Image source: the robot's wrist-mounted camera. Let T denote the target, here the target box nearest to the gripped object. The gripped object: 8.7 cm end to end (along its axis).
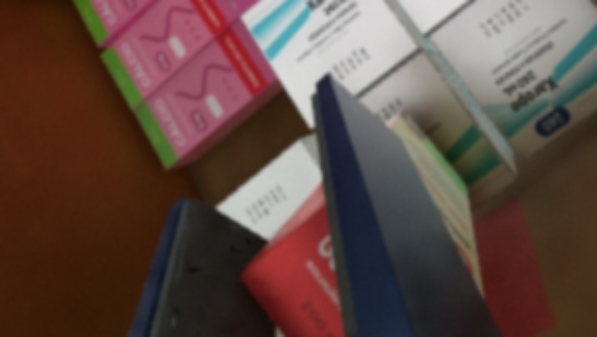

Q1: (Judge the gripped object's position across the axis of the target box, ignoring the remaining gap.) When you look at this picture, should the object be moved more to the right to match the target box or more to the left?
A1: right
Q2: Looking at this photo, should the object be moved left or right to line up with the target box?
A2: It should be moved right.
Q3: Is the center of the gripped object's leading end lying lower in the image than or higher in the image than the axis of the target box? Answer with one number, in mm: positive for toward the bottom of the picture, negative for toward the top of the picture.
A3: 5.4
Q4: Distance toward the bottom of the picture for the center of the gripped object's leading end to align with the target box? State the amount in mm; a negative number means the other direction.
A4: -5.4
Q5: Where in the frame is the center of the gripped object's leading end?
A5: (403, 171)
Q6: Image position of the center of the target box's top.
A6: (409, 154)
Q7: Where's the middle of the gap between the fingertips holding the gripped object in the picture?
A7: (291, 175)
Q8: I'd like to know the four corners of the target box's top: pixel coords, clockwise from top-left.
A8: (312, 131), (423, 48), (519, 180), (396, 264)
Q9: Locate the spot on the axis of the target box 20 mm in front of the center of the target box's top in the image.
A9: (399, 165)
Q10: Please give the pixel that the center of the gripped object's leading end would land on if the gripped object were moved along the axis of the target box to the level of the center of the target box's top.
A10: (406, 167)
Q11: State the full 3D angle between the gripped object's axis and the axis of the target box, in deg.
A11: 8.2
